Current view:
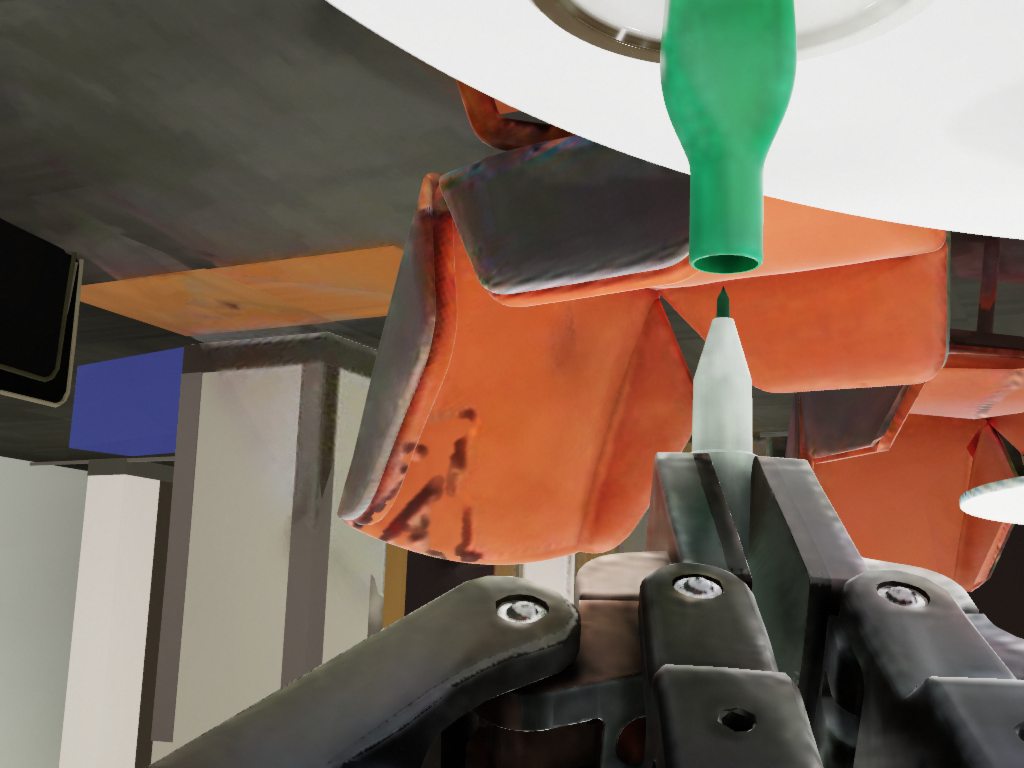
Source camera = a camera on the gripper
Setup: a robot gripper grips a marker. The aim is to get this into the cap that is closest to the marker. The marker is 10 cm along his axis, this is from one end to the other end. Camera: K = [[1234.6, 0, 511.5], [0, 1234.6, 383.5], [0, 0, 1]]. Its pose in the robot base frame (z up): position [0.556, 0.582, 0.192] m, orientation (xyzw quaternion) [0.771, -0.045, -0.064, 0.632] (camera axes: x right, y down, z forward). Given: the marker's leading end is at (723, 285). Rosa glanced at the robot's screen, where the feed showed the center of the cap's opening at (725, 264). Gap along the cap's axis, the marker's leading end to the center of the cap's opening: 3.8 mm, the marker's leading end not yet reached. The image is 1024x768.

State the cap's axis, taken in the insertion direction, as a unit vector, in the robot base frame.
[0.00, 0.00, -1.00]
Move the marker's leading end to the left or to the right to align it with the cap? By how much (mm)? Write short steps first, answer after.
Leading end at (723, 285), cap at (725, 264)
Gap along the axis ≈ 3.8 mm
Pushed straight in, it lands at (723, 260)
Its miss has a component of 2.4 px to the left
Scale that way ≈ 6.92 px/mm
Offset = 2.4 / 6.92 = 0.3 mm
Final answer: 0.3 mm right
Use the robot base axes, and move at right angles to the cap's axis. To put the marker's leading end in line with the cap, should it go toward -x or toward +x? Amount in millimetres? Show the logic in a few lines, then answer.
Move to the right ≈ 0.4 mm, along [1.00, 0.01, 0.00]
Move away from the viewer ≈ 1.8 mm, along [0.01, -1.00, 0.00]
x: 0.4 × 1.0 + 1.8 × 0.01 = 0.4 mm
Final answer: 0.4 mm +x
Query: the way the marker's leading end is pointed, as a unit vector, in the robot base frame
[0.00, 0.01, -1.00]
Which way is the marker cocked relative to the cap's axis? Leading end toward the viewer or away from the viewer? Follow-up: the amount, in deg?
1° toward
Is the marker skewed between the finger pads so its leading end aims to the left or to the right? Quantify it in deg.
0°
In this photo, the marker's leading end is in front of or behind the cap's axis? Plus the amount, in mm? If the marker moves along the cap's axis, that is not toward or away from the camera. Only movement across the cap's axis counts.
1.8 mm in front
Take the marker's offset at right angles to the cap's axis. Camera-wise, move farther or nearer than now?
Farther
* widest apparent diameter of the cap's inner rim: 64 px
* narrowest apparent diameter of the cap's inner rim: 18 px
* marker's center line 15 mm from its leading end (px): (722, 387)
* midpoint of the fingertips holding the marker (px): (722, 520)
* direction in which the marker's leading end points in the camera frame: [0.04, -0.98, 0.18]
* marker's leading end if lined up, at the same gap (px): (725, 289)
